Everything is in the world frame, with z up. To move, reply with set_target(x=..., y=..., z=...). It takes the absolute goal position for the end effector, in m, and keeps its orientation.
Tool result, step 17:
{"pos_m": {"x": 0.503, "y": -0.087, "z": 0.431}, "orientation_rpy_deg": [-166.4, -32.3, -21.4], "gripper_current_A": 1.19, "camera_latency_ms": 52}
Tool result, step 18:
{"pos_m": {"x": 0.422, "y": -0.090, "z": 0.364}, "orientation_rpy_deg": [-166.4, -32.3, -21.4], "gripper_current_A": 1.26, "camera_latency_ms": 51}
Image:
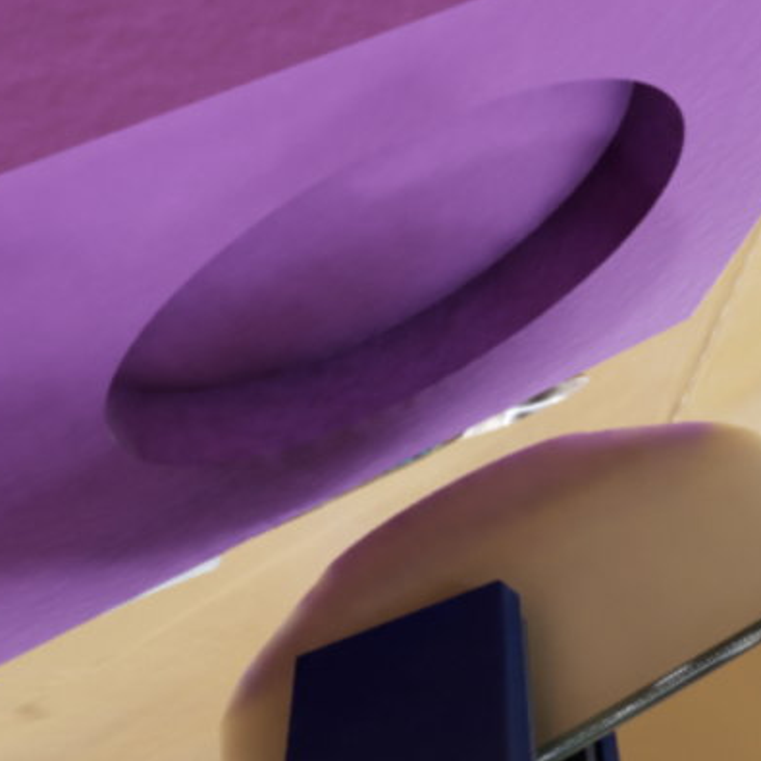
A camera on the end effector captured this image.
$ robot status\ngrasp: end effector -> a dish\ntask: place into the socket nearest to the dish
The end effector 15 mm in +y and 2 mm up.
set_target(x=0.422, y=-0.075, z=0.366)
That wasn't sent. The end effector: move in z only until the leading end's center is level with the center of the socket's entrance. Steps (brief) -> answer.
Now at {"x": 0.422, "y": -0.090, "z": 0.364}
Move by {"x": 0.000, "y": 0.000, "z": -0.025}
x: 0.422 + 0.000 = 0.422
y: -0.090 + 0.000 = -0.090
z: 0.364 - 0.025 = 0.339
=> set_target(x=0.422, y=-0.090, z=0.339)
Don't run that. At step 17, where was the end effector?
{"x": 0.503, "y": -0.087, "z": 0.431}
